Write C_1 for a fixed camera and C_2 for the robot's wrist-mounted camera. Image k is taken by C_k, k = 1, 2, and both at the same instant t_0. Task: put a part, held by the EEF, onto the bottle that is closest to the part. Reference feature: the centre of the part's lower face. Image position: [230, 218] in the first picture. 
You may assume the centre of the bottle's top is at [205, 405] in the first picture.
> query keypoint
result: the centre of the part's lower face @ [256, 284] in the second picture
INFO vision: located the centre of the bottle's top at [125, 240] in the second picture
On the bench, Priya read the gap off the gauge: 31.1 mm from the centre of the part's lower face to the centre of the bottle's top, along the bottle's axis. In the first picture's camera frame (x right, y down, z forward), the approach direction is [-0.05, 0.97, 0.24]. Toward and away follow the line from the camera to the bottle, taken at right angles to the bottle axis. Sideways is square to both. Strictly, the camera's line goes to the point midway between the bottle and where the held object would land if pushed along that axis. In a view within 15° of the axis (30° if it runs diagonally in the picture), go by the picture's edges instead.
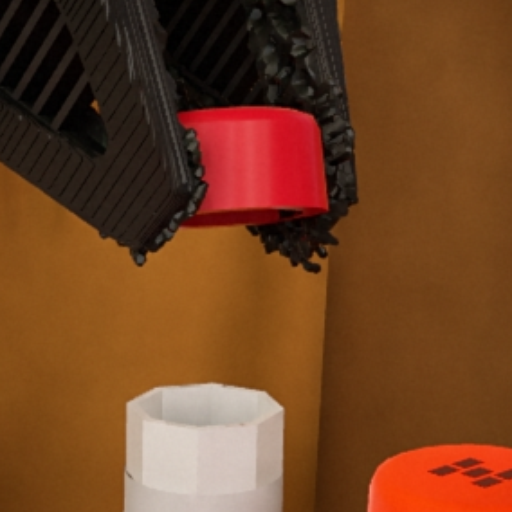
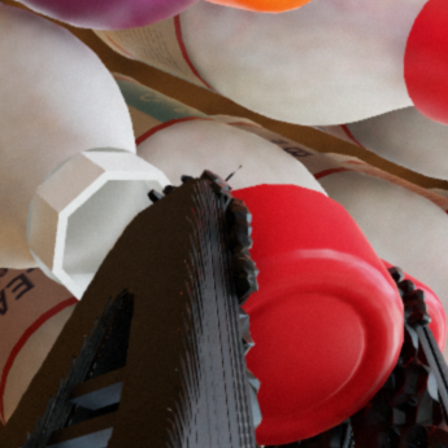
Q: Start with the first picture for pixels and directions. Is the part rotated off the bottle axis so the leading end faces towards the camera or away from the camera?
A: Towards

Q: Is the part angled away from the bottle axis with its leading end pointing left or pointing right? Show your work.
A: Leading end at [230, 218]
10 mm back along its center line: [225, 151]
If it were straight, that would be at [231, 152]
The difference has a component of 6.7 px left
At about 6.77 px/mm, that's 6.7 / 6.77 = 1.0 mm
Its rear end leans asin(1.0 / 10) = 6° that way, so its leading end points right
=> Right

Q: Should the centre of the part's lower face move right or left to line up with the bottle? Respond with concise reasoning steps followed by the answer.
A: Leading end at [230, 218], bottle at [205, 405]
Gap along the axis ≈ 31.1 mm
Pushed straight on, it lands at [225, 417]
Its miss has a component of 20.1 px right
Scale that way ≈ 6.54 px/mm
Offset = 20.1 / 6.54 = 3.1 mm
=> Left

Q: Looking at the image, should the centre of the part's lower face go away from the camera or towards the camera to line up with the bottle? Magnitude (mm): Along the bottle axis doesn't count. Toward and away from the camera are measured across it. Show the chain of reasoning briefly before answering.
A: The first picture: leading end at [230, 218], bottle at [205, 405]
The second picture: leading end at [256, 284], bottle at [125, 240]
Let g be the gap along the axis, d the offset away from the first picture's camera, and s the offset to the right in the first picture
s ≈ 3.1 mm
In the first picture it looks 28.0 mm out along the axis: 0.95 g + 0.3 d = 28.0
In the second picture it looks -6.3 mm across the axis (down is positive): 0.9 d - 0.43 s = -6.3
Solving: g = 31.2 mm, d = -5.5 mm
=> Away, 5.5 mm
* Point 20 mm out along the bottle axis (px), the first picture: [208, 280]
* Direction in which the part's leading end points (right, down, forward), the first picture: [0.08, 1.00, -0.05]
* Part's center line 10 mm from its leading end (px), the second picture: [280, 334]
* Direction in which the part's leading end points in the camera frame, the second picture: [-0.24, -0.49, 0.84]
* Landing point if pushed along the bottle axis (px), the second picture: [150, 208]
